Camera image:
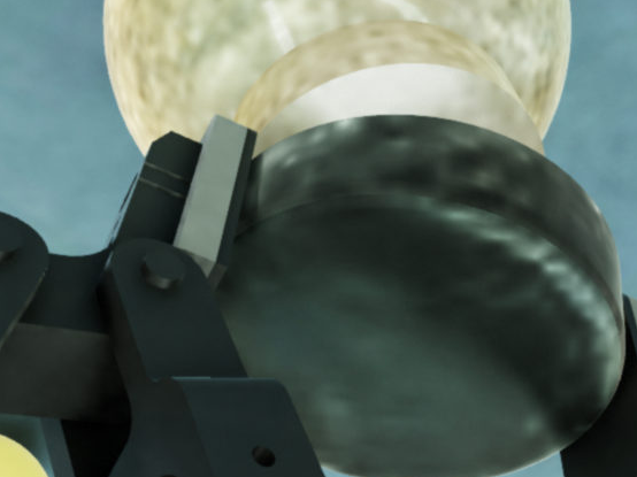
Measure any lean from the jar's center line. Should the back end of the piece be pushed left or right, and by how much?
Right, 16.8°
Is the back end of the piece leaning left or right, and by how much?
Left, 16.8°
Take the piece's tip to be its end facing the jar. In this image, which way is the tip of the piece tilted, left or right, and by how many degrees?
Right, 16.8 degrees
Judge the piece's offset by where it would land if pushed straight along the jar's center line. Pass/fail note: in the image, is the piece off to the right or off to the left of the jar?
Off to the left
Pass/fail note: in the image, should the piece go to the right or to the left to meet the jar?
To the right
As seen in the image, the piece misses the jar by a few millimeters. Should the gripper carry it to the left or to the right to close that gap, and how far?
To the right, 0.7 mm
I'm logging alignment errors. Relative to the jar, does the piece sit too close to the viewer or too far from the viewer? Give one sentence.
It sits too far from the viewer.
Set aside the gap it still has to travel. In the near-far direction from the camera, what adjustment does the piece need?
Move it nearer the camera.
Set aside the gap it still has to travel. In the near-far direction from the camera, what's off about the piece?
It's too far from the camera.
